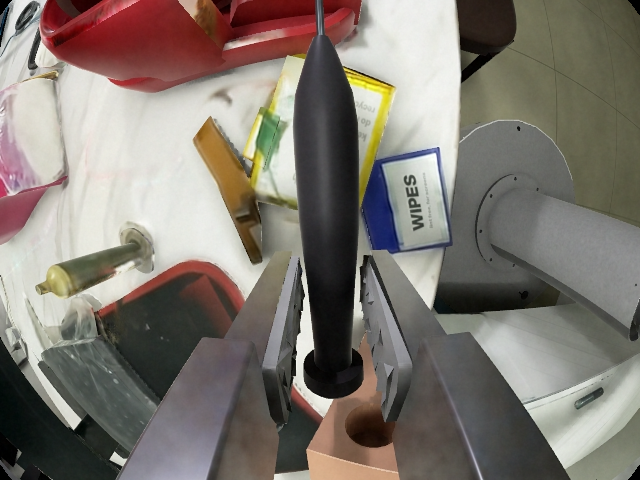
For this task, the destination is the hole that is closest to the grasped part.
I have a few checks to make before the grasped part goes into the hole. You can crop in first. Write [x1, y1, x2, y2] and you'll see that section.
[160, 100, 540, 480]
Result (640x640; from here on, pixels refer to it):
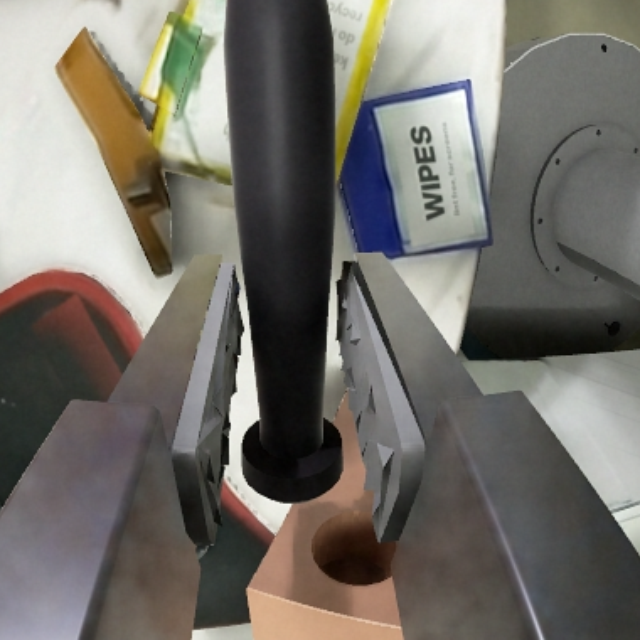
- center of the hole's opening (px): (359, 546)
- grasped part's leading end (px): (292, 472)
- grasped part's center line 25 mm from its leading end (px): (289, 366)
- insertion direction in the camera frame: [0.03, 0.96, 0.29]
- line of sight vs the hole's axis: 35°
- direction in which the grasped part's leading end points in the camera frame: [0.05, 0.95, 0.31]
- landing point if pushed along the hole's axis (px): (291, 563)
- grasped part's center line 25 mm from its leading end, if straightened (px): (292, 365)
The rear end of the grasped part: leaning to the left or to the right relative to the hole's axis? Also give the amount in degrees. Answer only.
1° left
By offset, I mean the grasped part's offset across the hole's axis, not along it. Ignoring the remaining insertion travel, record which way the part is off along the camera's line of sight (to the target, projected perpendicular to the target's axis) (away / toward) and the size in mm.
Toward, 7 mm
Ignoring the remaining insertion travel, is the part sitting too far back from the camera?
No.
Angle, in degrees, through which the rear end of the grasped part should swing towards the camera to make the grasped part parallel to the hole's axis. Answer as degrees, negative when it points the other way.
-1
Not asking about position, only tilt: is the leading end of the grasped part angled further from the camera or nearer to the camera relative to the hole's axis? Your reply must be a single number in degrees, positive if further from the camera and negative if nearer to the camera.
1
